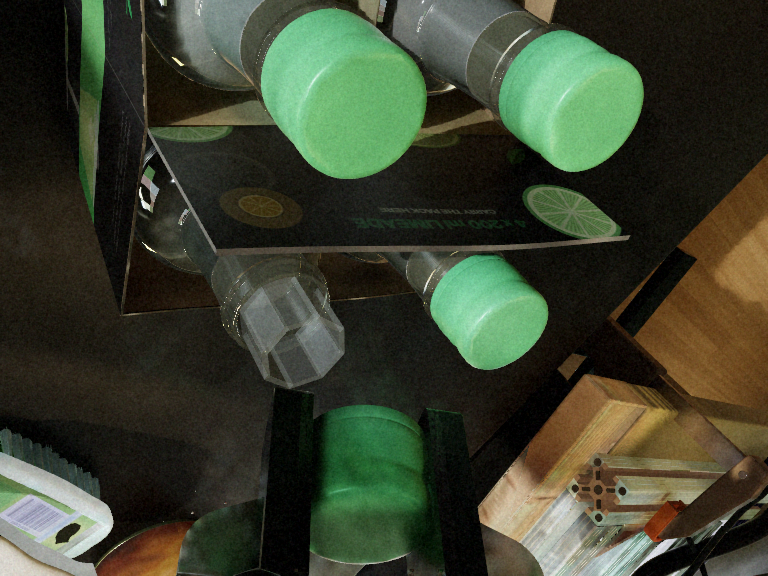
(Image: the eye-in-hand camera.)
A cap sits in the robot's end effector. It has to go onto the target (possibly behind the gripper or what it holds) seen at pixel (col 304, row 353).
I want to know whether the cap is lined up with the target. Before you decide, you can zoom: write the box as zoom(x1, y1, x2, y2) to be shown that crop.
zoom(190, 220, 530, 560)
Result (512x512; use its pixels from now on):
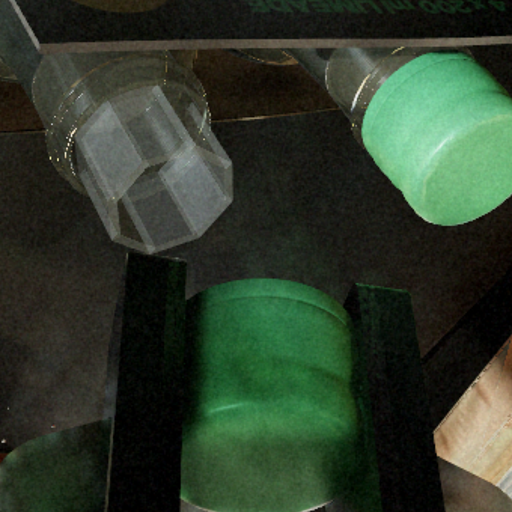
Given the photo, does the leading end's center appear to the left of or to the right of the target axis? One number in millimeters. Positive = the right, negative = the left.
0.9
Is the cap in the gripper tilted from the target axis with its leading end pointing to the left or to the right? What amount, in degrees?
23 degrees right
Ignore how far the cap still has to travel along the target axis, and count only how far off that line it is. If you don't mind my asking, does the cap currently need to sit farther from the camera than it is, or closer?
closer
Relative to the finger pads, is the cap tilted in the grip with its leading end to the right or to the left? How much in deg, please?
1 degree right
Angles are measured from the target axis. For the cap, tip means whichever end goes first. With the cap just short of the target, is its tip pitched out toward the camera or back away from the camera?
Back away from the camera
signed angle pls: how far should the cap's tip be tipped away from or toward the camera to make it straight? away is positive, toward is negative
-8°
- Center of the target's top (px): [172, 201]
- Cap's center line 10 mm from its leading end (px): [260, 405]
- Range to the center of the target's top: 16.0 cm
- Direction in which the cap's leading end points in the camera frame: [-0.04, -0.65, 0.76]
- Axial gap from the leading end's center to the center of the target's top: 25.7 mm
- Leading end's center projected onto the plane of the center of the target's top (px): [185, 211]
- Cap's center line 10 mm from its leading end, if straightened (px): [293, 398]
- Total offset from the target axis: 3.5 mm
